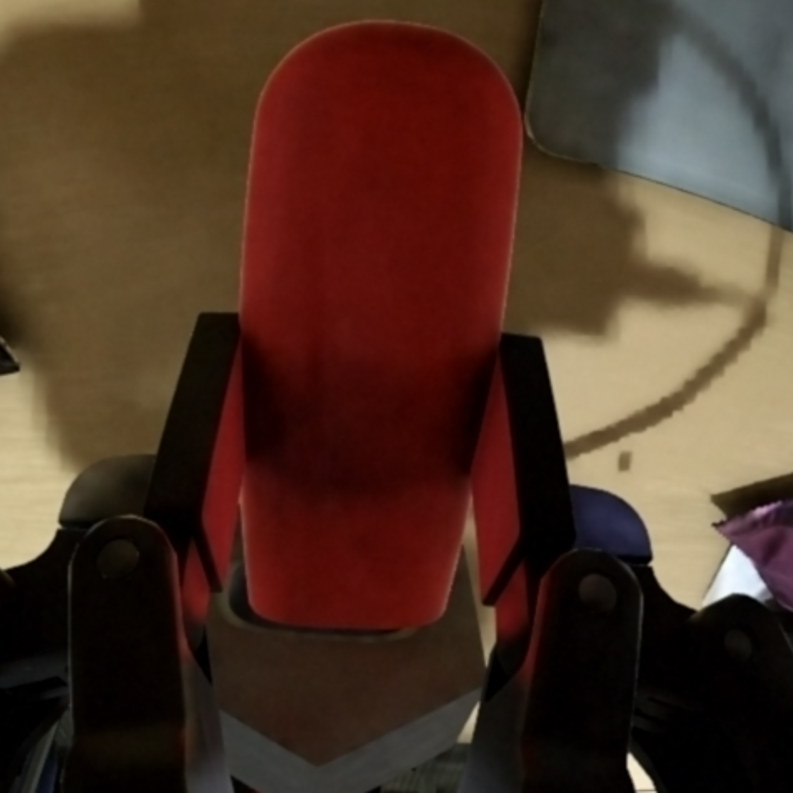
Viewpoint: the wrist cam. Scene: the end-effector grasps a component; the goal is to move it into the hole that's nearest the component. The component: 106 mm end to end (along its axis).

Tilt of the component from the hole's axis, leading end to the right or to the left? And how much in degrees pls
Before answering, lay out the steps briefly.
Leading end at (347, 593)
50 mm back along its center line: (363, 388)
If it were straight, that would be at (386, 388)
The difference has a component of 22.9 px to the left
At about 6.26 px/mm, that's 22.9 / 6.26 = 3.7 mm
Its tail end leans asin(3.7 / 50) = 4° that way, so its leading end points to the right
Answer: 4 deg right

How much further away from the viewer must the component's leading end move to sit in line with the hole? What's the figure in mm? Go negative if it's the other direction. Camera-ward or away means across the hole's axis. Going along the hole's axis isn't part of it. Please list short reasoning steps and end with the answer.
Leading end at (347, 593), hole at (321, 594)
Gap along the axis ≈ 20.7 mm
Pushed straight in, it lands at (337, 649)
Its miss has a component of 51.4 px toward the viewer
Scale that way ≈ 3.14 px/mm
Offset = 51.4 / 3.14 = 16.4 mm
Answer: 16.4

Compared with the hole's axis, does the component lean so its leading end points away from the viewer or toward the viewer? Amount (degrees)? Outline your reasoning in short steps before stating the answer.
Leading end at (347, 593)
50 mm back along its center line: (363, 388)
If it were straight, that would be at (386, 388)
The difference has a component of 2.9 px toward the viewer
At about 3.0 px/mm, that's 2.9 / 3.0 = 1.0 mm
Its tail end leans asin(1.0 / 50) = 1° that way, so its leading end points away from the viewer
Answer: 1 deg away
